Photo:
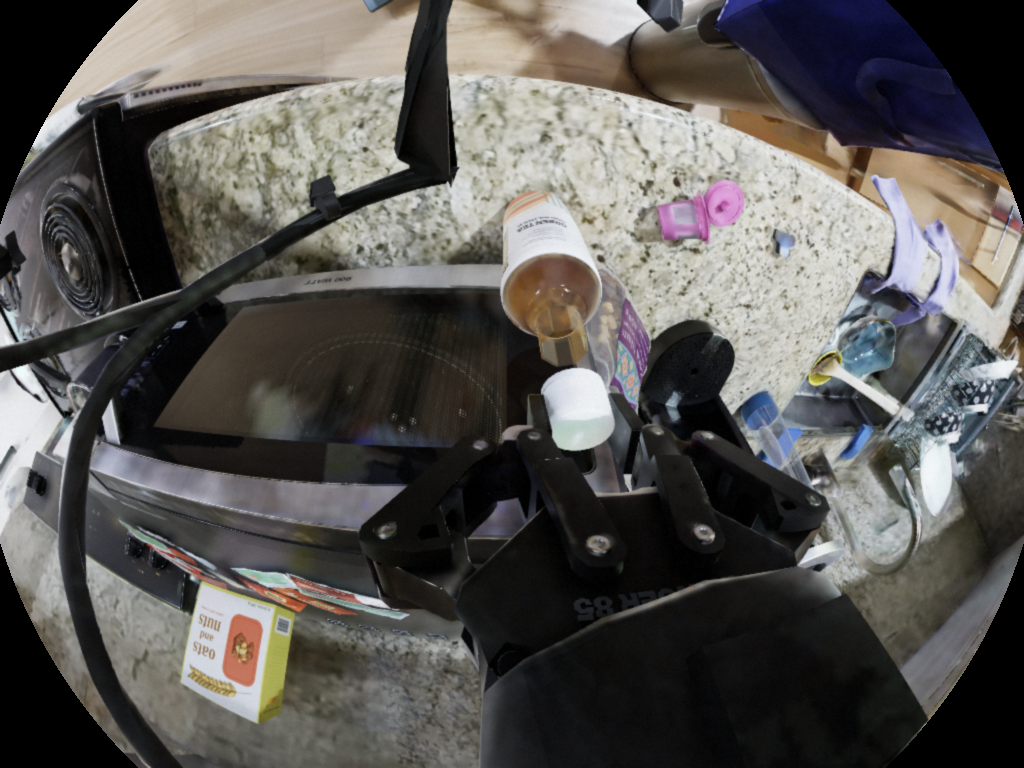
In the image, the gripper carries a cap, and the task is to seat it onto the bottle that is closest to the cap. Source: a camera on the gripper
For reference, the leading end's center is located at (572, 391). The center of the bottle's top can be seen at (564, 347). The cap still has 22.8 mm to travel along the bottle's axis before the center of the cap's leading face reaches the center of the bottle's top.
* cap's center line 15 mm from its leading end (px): (576, 415)
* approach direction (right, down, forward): [-0.02, -0.68, 0.73]
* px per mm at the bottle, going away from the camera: 1.6
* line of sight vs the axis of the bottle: 38 degrees
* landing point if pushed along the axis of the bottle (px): (566, 360)

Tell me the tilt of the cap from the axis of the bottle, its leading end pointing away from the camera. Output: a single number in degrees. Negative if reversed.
-3

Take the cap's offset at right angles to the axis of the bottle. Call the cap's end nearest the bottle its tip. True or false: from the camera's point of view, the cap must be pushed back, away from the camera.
False

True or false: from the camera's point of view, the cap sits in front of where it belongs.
False
